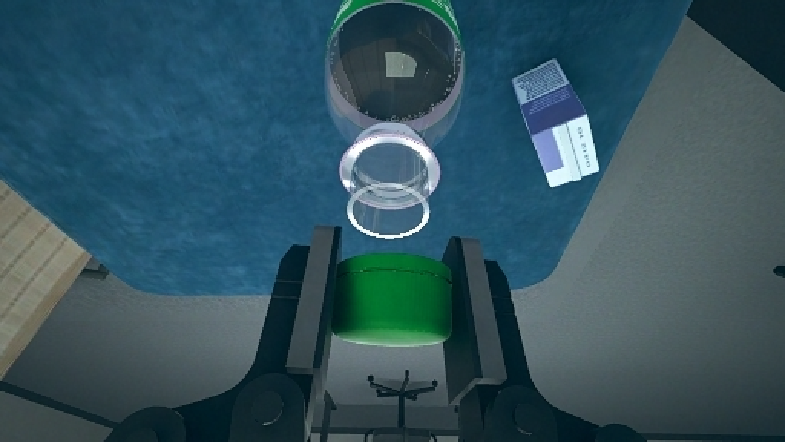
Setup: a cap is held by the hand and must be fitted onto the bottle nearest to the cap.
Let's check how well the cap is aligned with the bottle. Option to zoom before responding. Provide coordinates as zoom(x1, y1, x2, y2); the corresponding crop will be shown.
zoom(220, 120, 500, 400)
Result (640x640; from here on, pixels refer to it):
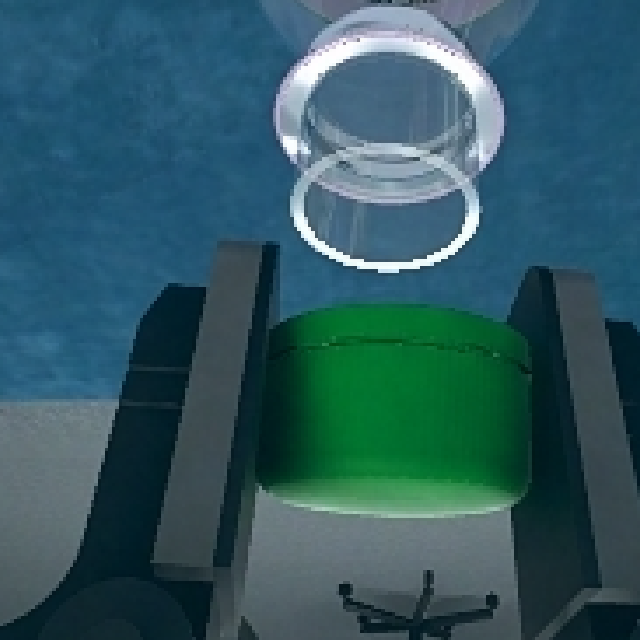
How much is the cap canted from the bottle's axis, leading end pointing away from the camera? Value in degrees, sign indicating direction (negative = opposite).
-15
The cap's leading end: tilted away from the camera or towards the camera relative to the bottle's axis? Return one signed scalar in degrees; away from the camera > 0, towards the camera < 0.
-15
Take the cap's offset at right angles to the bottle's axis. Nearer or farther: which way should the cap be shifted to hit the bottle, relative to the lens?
Nearer
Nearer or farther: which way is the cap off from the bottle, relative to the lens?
Farther
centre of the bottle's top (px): (385, 212)
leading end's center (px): (396, 348)
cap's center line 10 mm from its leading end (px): (394, 434)
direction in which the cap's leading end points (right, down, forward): [0.03, -0.90, 0.43]
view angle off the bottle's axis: 48°
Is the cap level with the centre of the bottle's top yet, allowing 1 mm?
no
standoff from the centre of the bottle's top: 19.9 mm
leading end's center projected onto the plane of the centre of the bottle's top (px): (400, 220)
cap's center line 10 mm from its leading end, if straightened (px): (394, 426)
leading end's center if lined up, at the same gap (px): (379, 341)
